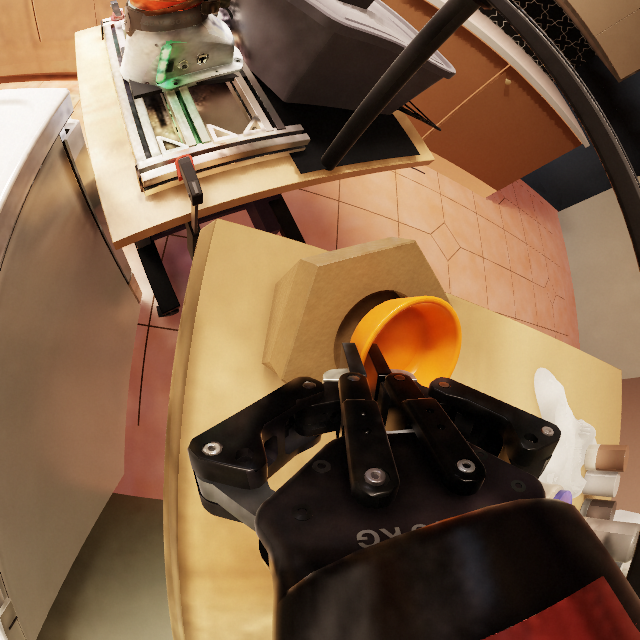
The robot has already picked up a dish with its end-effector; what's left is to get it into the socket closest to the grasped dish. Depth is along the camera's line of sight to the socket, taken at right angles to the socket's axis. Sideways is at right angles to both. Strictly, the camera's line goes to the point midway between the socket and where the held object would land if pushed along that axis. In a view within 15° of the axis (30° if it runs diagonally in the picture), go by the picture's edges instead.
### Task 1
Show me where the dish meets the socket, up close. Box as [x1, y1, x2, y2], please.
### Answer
[290, 250, 480, 440]
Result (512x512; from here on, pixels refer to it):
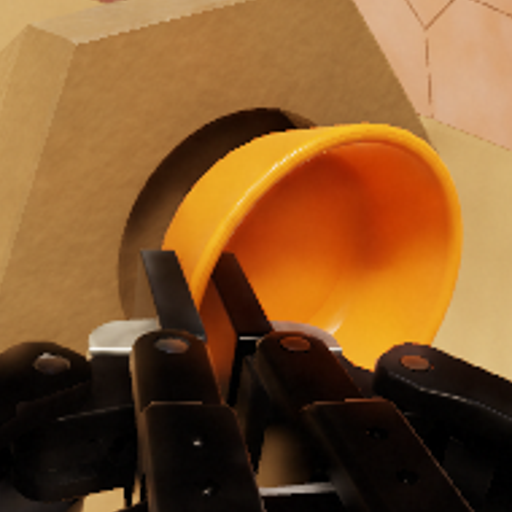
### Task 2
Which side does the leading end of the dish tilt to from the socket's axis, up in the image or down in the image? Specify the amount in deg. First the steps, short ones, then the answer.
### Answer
Leading end at [265, 254]
20 mm back along its center line: [317, 289]
If it were straight, that would be at [317, 288]
The difference has a component of 1.3 px down in the image
At about 4.63 px/mm, that's 1.3 / 4.63 = 0.3 mm
Its rear end leans asin(0.3 / 20) = 1° that way, so its leading end points up in the image
=> 1° up
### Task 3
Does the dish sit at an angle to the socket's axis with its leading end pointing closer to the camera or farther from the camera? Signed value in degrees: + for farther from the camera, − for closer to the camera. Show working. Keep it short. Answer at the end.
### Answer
If it were straight, the dish would be seen about 43° from end-on
It's seen about 43° from end-on
Its rear end leans 43 - 43 = 0°
=> 0
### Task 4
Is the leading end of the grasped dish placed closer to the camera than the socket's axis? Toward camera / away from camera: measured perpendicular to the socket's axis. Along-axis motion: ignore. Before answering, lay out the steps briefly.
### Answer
Leading end at [265, 254], socket at [245, 247]
Gap along the axis ≈ 18.1 mm
Pushed straight in, it lands at [224, 228]
Its miss has a component of 27.2 px closer to the camera
Scale that way ≈ 2.99 px/mm
Offset = 27.2 / 2.99 = 9.1 mm
=> Yes
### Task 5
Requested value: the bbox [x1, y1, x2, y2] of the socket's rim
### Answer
[117, 108, 353, 372]
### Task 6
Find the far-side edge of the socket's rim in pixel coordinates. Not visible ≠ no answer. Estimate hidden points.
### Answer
[326, 298]
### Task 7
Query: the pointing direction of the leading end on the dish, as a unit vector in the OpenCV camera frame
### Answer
[-0.40, -0.32, 0.86]
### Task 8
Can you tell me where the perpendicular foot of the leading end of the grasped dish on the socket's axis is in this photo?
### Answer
[286, 273]
